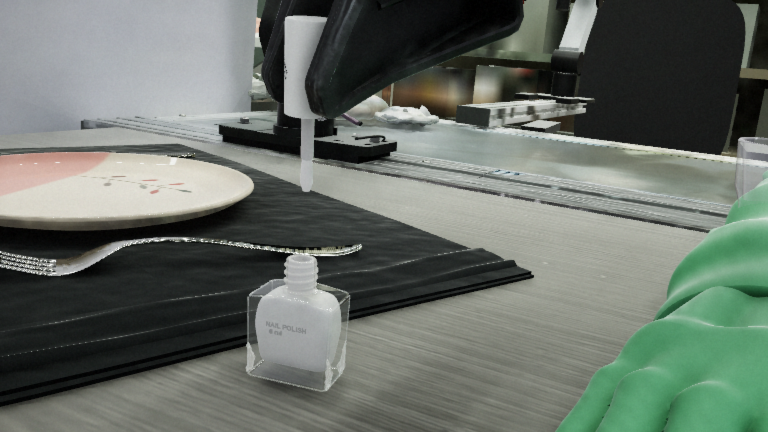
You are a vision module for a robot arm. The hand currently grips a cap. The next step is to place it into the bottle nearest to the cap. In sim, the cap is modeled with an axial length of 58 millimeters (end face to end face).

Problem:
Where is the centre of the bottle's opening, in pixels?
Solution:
(301, 258)
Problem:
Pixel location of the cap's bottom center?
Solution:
(306, 190)
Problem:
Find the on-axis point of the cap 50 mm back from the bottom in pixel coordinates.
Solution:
(309, 42)
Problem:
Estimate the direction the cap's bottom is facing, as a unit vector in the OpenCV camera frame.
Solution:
[-0.06, 0.93, 0.36]
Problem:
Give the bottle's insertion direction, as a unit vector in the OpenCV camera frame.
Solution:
[-0.08, 0.97, 0.24]
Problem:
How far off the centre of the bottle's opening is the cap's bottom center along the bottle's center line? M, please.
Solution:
0.0237 m
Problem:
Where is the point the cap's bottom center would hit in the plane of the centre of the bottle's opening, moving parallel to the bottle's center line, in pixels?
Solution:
(302, 256)
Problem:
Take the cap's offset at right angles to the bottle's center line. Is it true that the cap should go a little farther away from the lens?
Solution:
No
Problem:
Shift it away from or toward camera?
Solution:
Toward
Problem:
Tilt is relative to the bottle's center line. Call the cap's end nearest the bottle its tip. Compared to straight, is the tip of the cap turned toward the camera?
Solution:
No
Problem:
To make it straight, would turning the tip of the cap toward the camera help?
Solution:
Yes
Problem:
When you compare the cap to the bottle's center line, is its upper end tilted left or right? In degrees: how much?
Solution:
left, 1 deg
